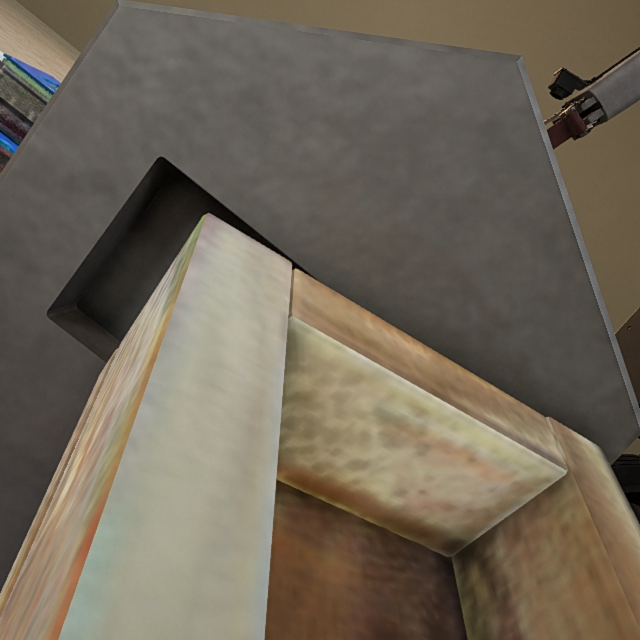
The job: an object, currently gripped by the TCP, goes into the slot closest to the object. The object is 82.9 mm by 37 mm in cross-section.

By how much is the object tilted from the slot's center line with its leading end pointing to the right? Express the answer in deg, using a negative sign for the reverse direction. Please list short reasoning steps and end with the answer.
Leading end at (362, 412)
30 mm back along its center line: (375, 566)
If it were straight, that would be at (365, 483)
The difference has a component of 11.8 px to the right
At about 7.63 px/mm, that's 11.8 / 7.63 = 1.5 mm
Its tail end leans asin(1.5 / 30) = 3° that way, so its leading end points to the left
Answer: -3
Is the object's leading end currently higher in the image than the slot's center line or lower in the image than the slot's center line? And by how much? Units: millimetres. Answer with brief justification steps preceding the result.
Leading end at (362, 412), slot at (269, 369)
Gap along the axis ≈ 18.6 mm
Pushed straight in, it lands at (361, 384)
Its miss has a component of 14.1 px toward the bottom of the picture
Scale that way ≈ 4.72 px/mm
Offset = 14.1 / 4.72 = 3.0 mm
Answer: lower, 3.0 mm
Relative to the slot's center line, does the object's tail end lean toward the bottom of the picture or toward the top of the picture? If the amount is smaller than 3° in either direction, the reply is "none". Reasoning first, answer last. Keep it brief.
Leading end at (362, 412)
30 mm back along its center line: (375, 566)
If it were straight, that would be at (365, 483)
The difference has a component of 94.5 px toward the bottom of the picture
At about 7.11 px/mm, that's 94.5 / 7.11 = 13.3 mm
Its tail end leans asin(13.3 / 30) = 26° that way, so its leading end points toward the top of the picture
Answer: down
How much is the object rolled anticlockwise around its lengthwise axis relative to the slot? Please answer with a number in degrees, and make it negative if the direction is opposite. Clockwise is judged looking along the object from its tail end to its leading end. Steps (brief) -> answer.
Across its leading end, its midline runs from (147, 298) to (529, 499)
Matched to the slot, that would run from (153, 290) to (521, 504)
So it's rolled about 3° anticlockwise
Answer: 3
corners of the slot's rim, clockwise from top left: (159, 153), (498, 424), (370, 566), (44, 315)
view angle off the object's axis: 44°
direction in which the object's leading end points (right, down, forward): [0.00, -0.58, 0.82]
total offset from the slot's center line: 19.3 mm
